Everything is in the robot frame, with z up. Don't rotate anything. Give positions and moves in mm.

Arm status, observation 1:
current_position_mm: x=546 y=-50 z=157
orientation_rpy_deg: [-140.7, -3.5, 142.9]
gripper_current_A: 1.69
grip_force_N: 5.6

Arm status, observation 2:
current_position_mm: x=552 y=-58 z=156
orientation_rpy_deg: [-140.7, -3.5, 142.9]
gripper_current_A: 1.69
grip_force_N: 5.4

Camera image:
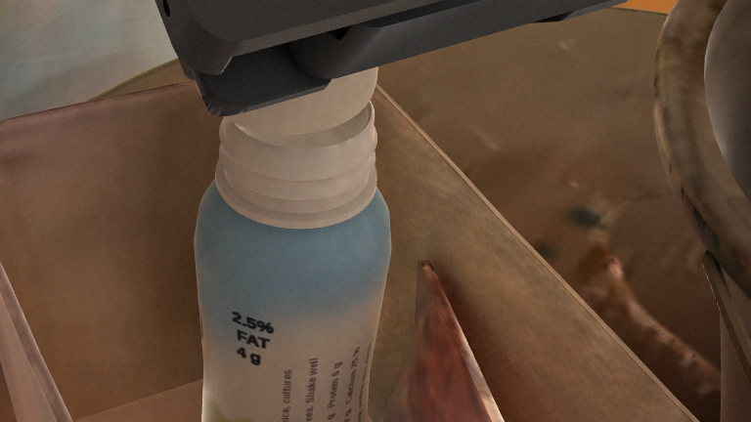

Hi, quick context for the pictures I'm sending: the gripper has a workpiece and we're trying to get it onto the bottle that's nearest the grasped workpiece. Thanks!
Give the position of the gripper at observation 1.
x=546 y=-50 z=157
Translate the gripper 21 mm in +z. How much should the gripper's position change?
x=0 y=0 z=21
